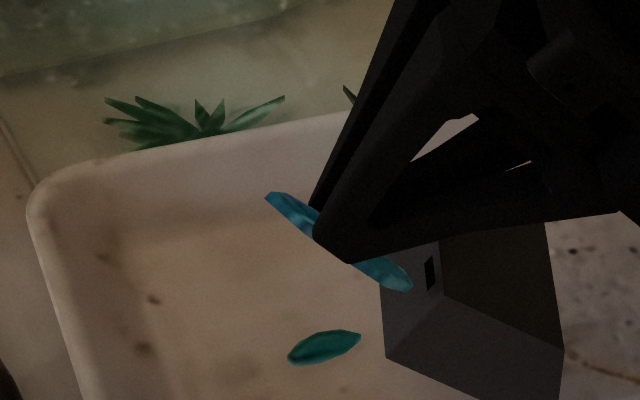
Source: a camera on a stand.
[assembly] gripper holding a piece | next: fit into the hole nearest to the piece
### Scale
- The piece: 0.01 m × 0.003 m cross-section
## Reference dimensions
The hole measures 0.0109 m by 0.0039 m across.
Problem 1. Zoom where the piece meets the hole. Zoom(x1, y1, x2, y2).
zoom(340, 240, 470, 370)
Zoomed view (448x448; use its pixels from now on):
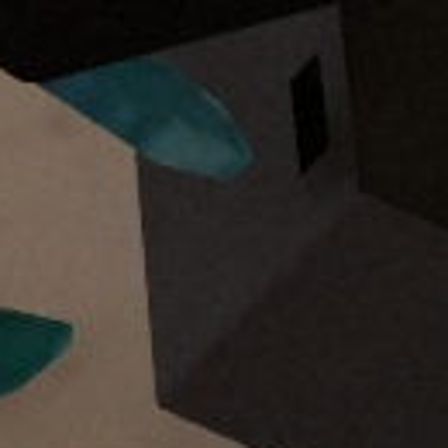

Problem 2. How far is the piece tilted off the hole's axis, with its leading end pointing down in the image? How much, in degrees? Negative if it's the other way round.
7

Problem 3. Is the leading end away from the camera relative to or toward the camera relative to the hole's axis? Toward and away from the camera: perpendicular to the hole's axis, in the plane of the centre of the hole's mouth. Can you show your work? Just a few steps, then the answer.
Leading end at x=240, y=162, hole at x=309, y=113
Gap along the axis ≈ 6.3 mm
Pushed straight in, it lands at x=306, y=192
Its miss has a component of 31.0 px toward the camera
Scale that way ≈ 5.83 px/mm
Offset = 31.0 / 5.83 = 5.3 mm
So: Toward

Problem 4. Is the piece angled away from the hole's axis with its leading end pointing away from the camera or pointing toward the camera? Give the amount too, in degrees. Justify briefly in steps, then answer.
If it were straight, the piece would be seen about 63° from end-on
It's seen about 59° from end-on
Its tail end leans 63 - 59 = 4° toward the camera, so its leading end points away from the camera
So: 4° away

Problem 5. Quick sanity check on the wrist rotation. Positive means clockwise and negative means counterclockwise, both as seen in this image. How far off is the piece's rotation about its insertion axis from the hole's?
-5°

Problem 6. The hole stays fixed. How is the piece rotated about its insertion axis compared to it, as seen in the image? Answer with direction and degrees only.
counterclockwise 5 degrees

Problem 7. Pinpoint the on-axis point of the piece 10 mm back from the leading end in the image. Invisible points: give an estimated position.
x=147, y=101

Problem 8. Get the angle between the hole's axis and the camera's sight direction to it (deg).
63

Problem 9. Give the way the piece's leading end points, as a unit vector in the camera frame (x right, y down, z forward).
[0.73, 0.49, 0.47]

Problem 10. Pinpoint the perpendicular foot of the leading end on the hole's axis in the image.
x=243, y=83

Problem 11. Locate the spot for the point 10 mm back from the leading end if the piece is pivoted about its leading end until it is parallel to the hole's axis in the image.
x=134, y=113
